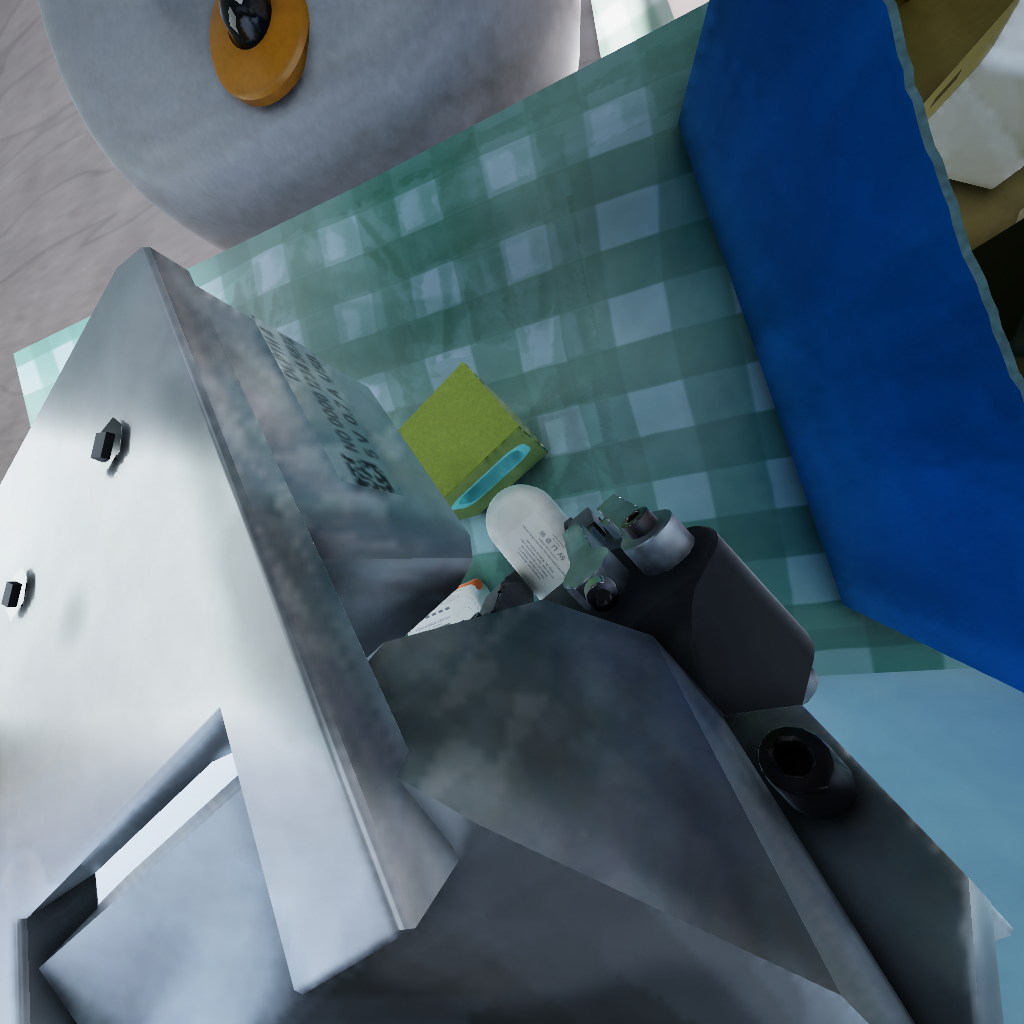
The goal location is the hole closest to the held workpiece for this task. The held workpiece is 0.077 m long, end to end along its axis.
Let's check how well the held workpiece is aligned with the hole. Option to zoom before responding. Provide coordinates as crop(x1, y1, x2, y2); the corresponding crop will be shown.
crop(410, 440, 580, 610)
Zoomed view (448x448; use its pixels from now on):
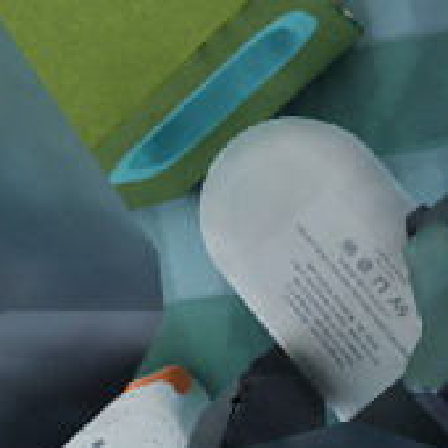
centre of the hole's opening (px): (216, 101)
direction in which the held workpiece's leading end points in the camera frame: [-0.63, -0.76, 0.17]

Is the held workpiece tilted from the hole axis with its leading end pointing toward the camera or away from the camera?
away

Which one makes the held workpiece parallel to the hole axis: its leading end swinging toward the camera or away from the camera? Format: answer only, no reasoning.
toward
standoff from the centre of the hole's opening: 10.0 mm

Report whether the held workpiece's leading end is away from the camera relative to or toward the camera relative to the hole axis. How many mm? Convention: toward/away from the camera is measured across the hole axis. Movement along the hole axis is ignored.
Can't tell exactly from this view: probably between 7.0 mm toward and 5.0 mm away. I'd look again from closer, or from another side.
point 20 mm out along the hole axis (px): (278, 175)
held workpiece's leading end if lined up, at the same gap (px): (247, 138)
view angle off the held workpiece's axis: 76.5°
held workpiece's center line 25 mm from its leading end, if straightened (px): (319, 237)
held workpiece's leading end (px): (240, 142)
